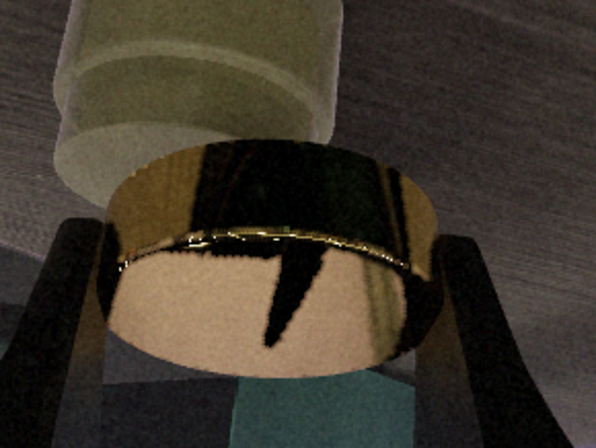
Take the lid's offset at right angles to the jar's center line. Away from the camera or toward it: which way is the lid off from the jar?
toward

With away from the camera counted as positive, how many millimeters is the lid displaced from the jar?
-11.0 mm

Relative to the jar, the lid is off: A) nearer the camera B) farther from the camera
A

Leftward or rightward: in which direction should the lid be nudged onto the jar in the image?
Leftward

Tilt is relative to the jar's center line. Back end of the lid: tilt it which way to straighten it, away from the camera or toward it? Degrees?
Away from the camera, 9.4°

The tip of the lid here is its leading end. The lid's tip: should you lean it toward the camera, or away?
toward

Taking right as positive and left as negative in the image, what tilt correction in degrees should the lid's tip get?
3.2°

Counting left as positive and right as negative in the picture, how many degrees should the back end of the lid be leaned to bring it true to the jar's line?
3.2°

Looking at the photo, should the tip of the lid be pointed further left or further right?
It should be pointed further right.
